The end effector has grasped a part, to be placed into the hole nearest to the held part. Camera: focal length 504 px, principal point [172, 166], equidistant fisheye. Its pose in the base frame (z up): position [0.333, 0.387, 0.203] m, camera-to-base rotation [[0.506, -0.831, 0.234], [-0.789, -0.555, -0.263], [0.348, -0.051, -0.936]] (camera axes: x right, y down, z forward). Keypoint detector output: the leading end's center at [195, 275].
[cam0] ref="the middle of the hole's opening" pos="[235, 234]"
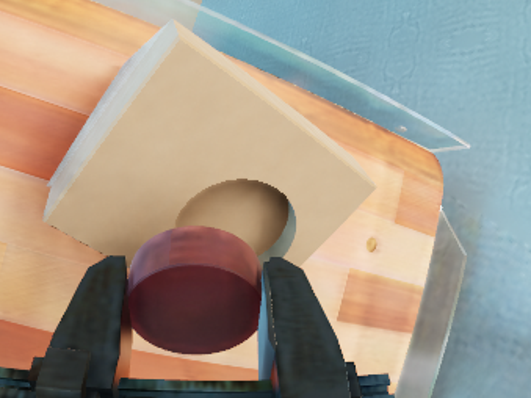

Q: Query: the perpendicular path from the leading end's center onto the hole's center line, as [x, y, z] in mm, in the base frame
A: [10.0, -10.3, 5.8]
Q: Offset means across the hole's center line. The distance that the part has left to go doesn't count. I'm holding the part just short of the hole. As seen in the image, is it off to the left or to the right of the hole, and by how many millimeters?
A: To the left, 15 mm
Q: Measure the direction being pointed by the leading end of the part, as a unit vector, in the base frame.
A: [0.67, 0.03, -0.75]
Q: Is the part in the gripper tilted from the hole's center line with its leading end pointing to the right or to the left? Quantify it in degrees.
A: 8° right
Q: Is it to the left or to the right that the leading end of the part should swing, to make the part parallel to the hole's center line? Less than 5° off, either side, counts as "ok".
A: left
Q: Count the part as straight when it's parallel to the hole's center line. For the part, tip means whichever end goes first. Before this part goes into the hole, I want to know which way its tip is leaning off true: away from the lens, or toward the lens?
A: Toward the lens
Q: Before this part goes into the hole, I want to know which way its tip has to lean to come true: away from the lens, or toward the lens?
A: Away from the lens
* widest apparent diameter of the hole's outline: 126 px
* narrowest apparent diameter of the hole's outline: 100 px
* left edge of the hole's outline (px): [174, 248]
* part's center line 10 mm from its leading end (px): [195, 298]
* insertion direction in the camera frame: [-0.07, -0.46, 0.88]
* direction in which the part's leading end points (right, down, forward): [0.05, -0.53, 0.84]
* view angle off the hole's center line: 37°
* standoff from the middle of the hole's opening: 1.7 cm
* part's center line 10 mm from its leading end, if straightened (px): [199, 296]
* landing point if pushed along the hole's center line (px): [190, 243]
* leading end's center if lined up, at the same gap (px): [244, 265]
